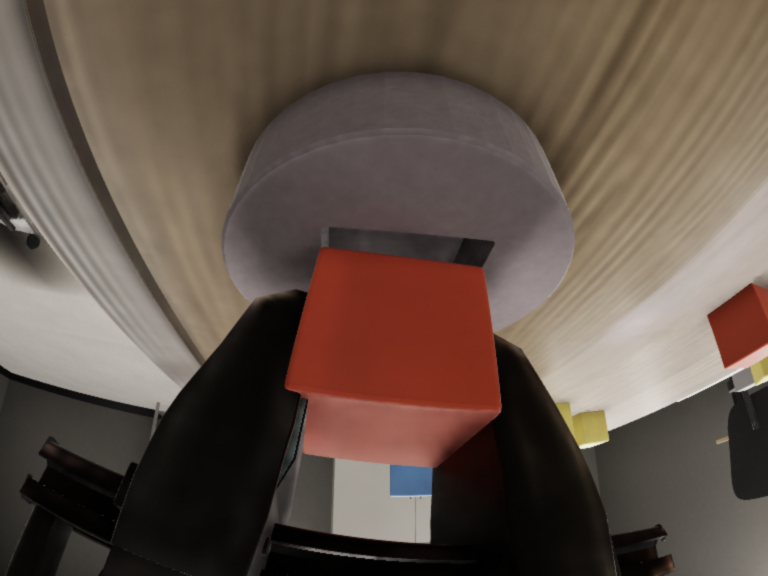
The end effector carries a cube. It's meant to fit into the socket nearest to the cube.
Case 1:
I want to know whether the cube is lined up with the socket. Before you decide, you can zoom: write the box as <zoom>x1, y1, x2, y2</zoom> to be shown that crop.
<zoom>170, 130, 540, 500</zoom>
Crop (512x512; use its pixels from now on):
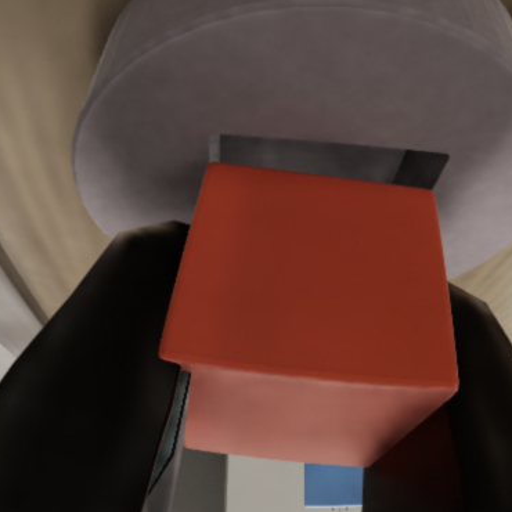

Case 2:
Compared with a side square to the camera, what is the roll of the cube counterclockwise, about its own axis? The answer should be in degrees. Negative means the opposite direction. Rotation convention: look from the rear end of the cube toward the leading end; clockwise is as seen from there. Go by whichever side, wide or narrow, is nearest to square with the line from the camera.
-4

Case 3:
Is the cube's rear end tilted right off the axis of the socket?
no

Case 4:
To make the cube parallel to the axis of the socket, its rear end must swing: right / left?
right

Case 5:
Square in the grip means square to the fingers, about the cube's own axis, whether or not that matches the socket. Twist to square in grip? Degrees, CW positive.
+6°

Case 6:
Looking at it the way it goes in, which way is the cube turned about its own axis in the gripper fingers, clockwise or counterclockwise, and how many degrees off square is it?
6° counterclockwise

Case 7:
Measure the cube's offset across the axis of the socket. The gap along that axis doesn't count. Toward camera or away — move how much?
1.3 mm toward the camera.

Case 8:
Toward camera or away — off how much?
1.3 mm away from the camera.

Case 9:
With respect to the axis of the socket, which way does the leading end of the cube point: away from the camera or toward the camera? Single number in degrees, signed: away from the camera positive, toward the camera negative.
10

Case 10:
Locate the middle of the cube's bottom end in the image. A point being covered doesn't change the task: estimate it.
(309, 245)

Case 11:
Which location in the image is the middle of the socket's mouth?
(316, 210)

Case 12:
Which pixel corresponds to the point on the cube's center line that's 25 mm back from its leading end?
(297, 406)

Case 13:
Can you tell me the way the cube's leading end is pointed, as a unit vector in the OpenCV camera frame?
[0.07, -0.73, 0.68]

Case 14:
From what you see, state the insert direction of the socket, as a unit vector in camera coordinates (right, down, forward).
[0.01, -0.84, 0.54]

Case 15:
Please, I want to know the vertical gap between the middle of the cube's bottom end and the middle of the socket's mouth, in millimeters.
5.2 mm

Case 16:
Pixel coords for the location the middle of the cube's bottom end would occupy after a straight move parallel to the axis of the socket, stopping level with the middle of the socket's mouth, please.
(309, 215)
